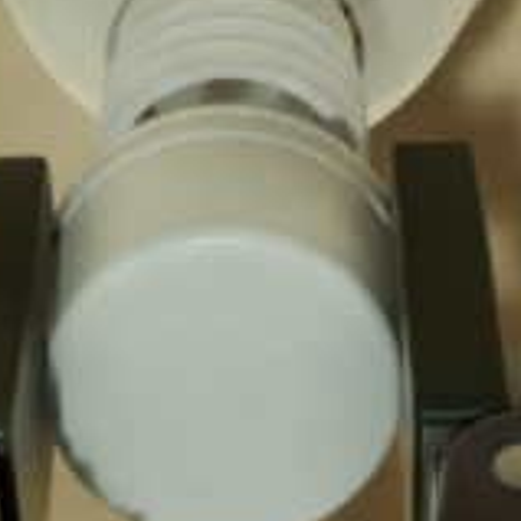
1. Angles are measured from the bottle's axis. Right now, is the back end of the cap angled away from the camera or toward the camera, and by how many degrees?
Toward the camera, 11 degrees

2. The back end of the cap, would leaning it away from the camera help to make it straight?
Yes

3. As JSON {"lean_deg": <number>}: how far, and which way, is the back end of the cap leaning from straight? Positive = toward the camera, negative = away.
{"lean_deg": 11}
